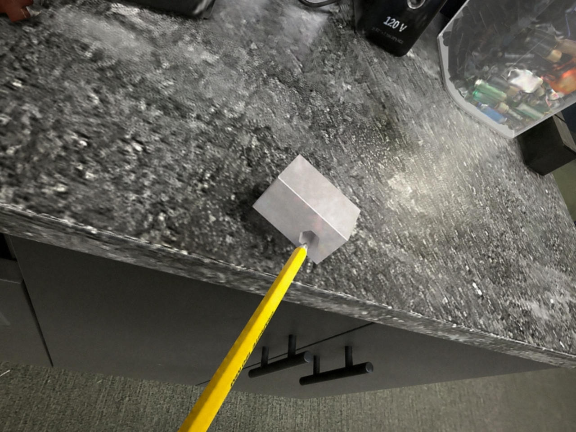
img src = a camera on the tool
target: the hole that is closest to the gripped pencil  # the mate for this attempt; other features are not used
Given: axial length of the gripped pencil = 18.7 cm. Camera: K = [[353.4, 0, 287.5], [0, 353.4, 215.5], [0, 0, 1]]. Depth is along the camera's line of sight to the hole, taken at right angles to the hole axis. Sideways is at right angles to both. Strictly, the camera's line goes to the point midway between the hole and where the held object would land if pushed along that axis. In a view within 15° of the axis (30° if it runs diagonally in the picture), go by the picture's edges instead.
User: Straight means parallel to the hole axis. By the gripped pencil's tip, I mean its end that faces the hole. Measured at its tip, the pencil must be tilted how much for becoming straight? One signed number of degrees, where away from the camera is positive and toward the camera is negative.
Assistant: -5°

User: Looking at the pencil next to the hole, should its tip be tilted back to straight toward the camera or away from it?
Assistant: Its tip should be tilted back toward the camera.

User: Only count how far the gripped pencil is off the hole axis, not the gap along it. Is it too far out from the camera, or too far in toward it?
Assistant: Too far out from the camera, 2.0 mm.
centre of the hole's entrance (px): (309, 239)
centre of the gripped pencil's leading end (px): (306, 243)
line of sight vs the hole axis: 39°
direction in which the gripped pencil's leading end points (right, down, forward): [0.34, -0.42, 0.84]
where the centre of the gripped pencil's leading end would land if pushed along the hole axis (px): (307, 241)
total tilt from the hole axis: 5°
